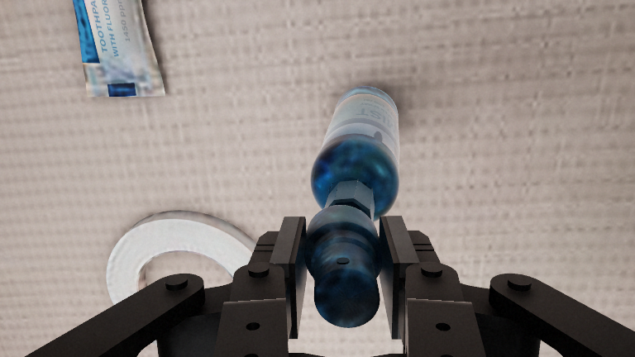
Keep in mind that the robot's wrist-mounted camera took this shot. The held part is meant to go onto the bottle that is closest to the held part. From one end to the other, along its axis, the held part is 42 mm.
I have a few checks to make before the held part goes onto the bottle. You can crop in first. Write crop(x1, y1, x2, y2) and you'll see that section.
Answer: crop(250, 127, 480, 357)
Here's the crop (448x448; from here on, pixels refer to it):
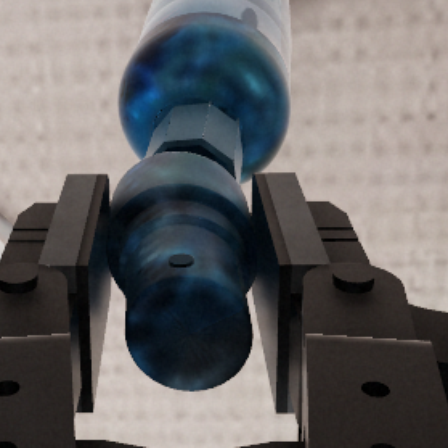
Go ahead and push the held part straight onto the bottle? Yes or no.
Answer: No. Tilt the held part's rear end 5° to the left and 9° away from the viewer, pivoting on its leading end. Shift the held part 1.7 mm away from the viewer. Then guide it straight on.
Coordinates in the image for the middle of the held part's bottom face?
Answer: (179, 215)
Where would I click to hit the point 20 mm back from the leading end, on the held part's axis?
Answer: (180, 264)
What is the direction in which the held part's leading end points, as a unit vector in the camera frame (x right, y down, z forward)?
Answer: [0.04, -0.27, 0.96]
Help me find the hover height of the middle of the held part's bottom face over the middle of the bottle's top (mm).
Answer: 15.2
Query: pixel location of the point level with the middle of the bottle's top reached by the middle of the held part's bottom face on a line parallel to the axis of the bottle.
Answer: (187, 174)
